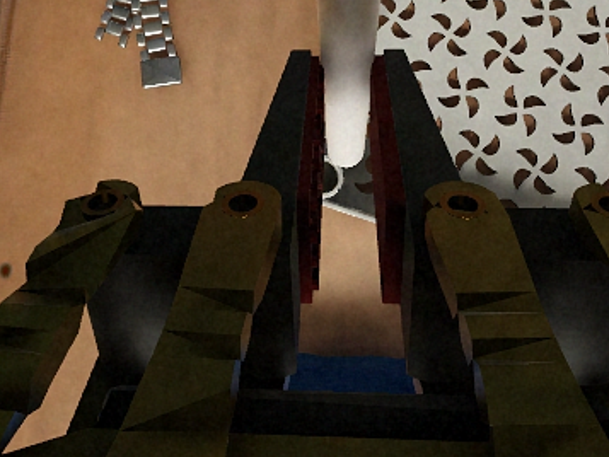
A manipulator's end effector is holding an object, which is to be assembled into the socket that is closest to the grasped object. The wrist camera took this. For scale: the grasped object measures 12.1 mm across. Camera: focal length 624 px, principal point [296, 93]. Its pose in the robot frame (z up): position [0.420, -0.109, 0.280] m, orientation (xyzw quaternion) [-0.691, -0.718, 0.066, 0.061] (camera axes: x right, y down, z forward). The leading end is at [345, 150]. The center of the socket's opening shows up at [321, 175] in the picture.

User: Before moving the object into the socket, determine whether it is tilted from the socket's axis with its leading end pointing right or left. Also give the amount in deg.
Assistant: 4° right

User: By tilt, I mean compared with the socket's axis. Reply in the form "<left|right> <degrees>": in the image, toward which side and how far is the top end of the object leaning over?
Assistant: left 4

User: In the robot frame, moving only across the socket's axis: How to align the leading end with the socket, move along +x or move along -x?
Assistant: +x
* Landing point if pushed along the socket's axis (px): [341, 155]

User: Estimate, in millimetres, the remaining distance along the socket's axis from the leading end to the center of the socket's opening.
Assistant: Can't tell exactly from nearly end-on: probably 17 to 41 mm. A side view would help.

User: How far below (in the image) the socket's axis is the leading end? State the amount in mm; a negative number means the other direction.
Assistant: -7.6

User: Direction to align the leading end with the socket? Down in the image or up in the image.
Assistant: Down
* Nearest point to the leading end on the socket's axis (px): [324, 172]
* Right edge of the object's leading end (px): [364, 149]

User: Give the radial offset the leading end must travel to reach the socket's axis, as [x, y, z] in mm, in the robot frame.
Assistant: [7.8, -7.0, 0.0]

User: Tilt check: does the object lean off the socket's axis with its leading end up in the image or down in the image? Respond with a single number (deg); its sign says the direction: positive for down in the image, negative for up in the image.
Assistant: 12

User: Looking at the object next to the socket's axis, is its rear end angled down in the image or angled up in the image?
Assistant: Up

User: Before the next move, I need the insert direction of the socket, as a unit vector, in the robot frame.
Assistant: [0.00, 0.00, -1.00]

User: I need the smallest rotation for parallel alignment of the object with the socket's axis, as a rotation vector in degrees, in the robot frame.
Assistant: [-4, 12, 0]
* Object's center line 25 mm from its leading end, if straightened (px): [352, 142]
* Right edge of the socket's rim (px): [338, 175]
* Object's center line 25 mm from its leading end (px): [346, 125]
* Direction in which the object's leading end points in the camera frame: [0.07, 0.38, 0.92]
